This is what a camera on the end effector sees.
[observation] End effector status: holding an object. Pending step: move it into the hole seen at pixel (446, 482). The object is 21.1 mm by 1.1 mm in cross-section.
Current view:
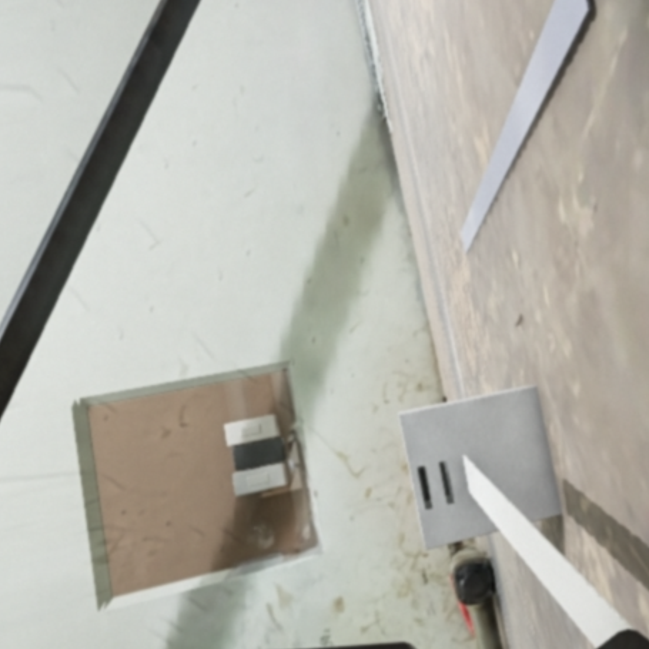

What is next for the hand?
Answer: Tilt the object's back end 6.9° to the left and 8.8° toward the top of the picture, pivoting on its leading end. Shift the object 8.3 mm to the left and 7.8 mm toward the bottom of the picture. Then push it straight in.
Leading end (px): (467, 473)
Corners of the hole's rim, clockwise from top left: (438, 462), (446, 460), (454, 502), (447, 504)
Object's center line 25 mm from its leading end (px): (480, 489)

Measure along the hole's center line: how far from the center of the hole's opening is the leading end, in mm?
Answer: Can't tell exactly when looking along the axis: roughly 9 to 39 mm. A side view would help.
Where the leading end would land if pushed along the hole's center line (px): (461, 468)
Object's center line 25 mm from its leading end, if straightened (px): (474, 481)
